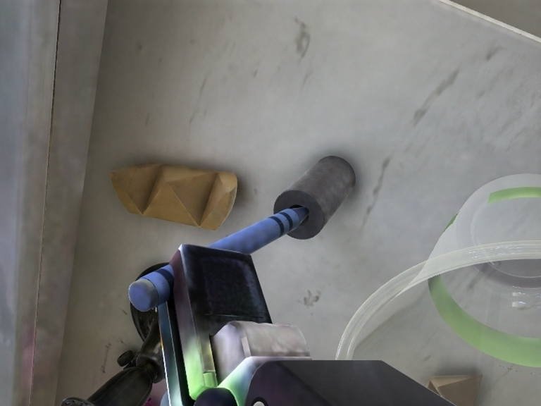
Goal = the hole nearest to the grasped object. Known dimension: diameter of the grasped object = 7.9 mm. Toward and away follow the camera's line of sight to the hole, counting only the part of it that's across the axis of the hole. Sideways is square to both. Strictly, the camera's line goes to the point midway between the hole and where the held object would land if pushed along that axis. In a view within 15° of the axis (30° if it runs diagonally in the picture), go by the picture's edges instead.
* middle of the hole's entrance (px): (297, 215)
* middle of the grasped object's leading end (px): (305, 211)
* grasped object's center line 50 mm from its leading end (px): (226, 252)
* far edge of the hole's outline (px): (291, 222)
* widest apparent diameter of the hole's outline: 23 px
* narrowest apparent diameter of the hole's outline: 19 px
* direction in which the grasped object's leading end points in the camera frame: [0.53, -0.22, 0.82]
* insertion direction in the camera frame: [0.42, -0.37, 0.83]
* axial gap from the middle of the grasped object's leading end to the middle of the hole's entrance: 0.0023 m
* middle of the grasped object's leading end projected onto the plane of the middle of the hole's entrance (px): (307, 209)
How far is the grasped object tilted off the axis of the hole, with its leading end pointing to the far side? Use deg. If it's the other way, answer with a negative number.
1
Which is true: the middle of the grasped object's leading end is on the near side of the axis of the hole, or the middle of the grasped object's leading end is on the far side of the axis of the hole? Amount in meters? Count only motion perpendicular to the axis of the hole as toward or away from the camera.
near side, 0.0052 m
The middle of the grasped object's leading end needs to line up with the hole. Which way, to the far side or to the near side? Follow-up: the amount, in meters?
far side, 0.0052 m
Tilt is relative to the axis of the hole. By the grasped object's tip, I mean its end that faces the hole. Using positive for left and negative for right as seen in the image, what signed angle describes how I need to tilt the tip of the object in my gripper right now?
10°
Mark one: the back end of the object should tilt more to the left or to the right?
right
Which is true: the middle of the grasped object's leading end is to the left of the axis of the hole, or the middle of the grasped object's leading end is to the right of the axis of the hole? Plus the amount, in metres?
right, 0.0011 m
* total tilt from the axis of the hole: 10°
